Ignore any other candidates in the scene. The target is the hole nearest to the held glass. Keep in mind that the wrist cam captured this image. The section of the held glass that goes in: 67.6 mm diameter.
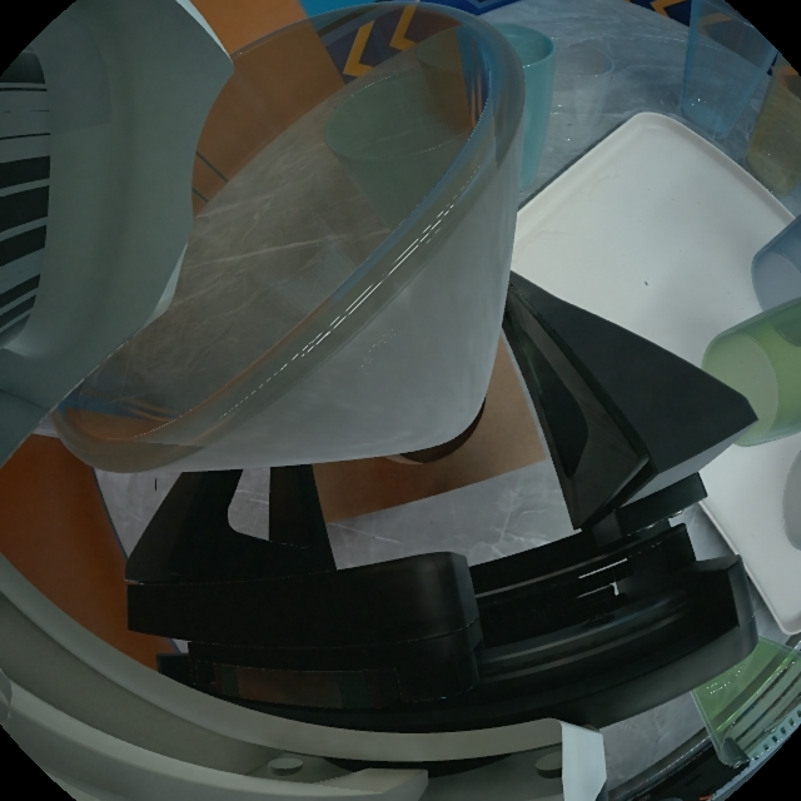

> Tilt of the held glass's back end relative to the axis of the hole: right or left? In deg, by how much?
0 degrees
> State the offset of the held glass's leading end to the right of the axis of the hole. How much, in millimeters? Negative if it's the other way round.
5.3
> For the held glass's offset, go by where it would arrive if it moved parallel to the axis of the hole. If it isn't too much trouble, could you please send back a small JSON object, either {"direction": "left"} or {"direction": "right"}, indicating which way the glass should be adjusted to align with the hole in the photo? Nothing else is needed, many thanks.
{"direction": "left"}
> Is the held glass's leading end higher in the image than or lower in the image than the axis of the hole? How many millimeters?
Higher, 2.5 mm
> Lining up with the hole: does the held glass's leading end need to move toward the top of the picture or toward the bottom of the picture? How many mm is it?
Down, 2.5 mm
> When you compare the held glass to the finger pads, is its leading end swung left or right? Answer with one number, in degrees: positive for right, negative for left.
0
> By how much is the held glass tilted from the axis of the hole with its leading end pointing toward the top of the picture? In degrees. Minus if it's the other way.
-1
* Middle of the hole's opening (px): (414, 392)
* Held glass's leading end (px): (422, 383)
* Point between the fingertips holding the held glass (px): (374, 326)
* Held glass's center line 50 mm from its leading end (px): (389, 348)
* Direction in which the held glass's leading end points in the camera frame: [0.27, 0.19, 0.94]
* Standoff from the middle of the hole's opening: 6.1 mm
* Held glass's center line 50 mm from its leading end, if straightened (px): (389, 352)
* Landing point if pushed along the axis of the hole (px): (424, 386)
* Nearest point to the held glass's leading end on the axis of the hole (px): (411, 389)
